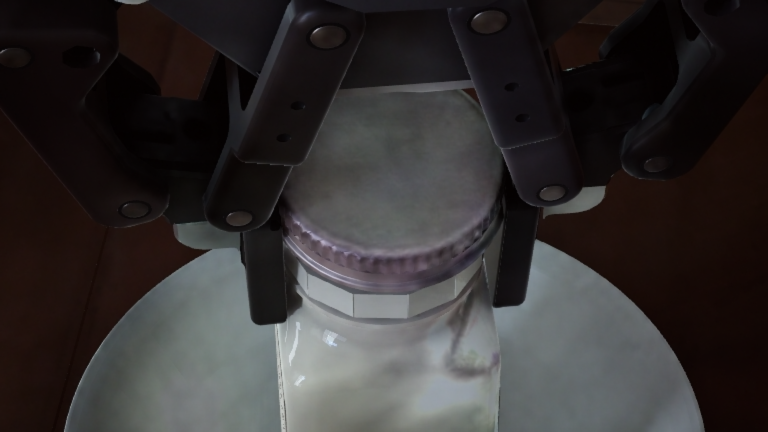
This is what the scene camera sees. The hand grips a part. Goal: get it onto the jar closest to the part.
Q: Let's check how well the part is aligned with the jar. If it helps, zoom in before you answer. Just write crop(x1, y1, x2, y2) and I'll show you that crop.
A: crop(200, 50, 550, 400)
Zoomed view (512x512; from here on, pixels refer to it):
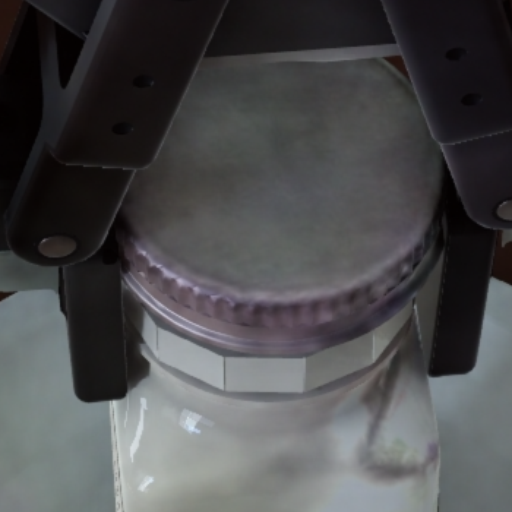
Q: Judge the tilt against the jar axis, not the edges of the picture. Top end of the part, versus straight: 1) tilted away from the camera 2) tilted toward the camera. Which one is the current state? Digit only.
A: 2
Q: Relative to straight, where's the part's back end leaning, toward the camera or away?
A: It's leaning toward the camera.
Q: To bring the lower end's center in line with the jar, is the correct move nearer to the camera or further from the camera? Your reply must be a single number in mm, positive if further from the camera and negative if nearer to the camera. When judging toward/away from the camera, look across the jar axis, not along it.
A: +2.1
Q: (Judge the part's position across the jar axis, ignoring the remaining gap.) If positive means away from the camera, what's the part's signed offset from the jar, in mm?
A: -2.1 mm
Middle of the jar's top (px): (267, 248)
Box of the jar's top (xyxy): [120, 144, 414, 359]
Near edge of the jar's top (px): (268, 360)
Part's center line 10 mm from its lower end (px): (274, 161)
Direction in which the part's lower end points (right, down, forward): [0.00, 0.54, 0.84]
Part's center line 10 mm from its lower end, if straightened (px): (274, 149)
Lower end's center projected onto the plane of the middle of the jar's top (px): (274, 260)
